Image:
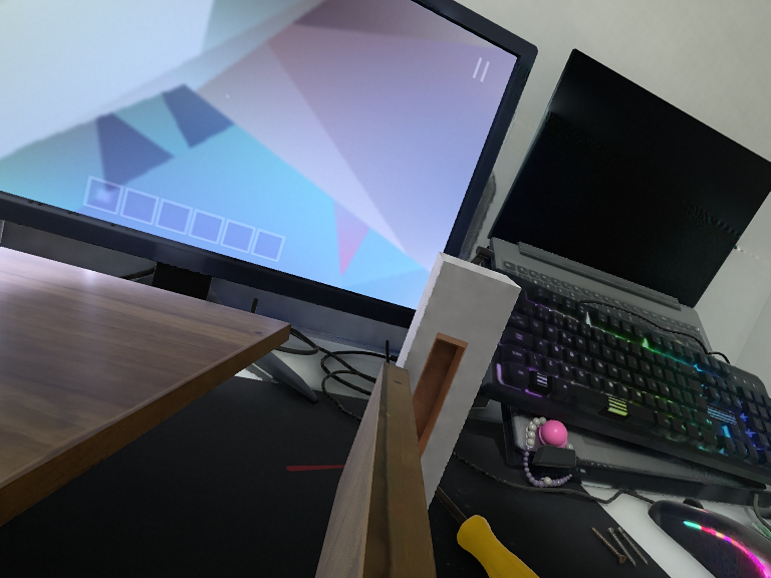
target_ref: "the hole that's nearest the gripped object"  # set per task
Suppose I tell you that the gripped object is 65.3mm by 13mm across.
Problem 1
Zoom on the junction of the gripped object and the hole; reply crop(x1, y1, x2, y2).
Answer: crop(220, 138, 660, 578)
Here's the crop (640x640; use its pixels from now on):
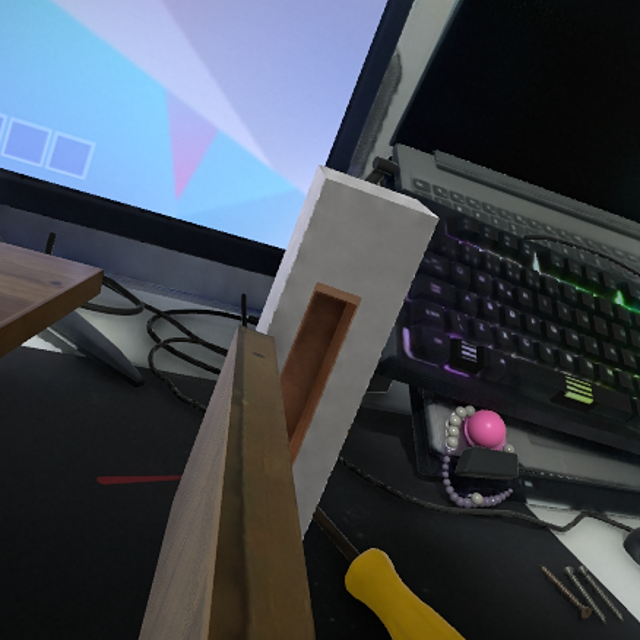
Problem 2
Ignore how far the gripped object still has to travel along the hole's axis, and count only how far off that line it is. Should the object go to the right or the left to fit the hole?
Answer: It should go to the right.
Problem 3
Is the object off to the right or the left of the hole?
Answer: It's off to the left.
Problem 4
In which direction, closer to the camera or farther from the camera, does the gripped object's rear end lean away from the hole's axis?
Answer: Closer
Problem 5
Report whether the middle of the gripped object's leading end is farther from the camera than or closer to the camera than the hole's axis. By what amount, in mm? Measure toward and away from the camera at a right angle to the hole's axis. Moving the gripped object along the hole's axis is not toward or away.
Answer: Farther, 8.6 mm
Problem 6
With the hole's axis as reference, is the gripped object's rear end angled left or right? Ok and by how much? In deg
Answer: Right, 2°
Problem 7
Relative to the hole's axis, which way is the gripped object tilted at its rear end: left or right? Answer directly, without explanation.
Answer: Right
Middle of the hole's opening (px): (301, 383)
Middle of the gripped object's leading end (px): (223, 420)
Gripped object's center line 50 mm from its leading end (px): (215, 487)
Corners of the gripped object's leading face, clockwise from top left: (238, 323), (274, 337), (208, 514), (172, 501)
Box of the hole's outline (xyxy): [249, 290, 357, 471]
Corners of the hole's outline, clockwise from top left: (315, 290), (357, 305), (289, 471), (249, 457)
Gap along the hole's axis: 13.0 mm
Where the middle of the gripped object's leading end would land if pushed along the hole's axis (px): (226, 402)
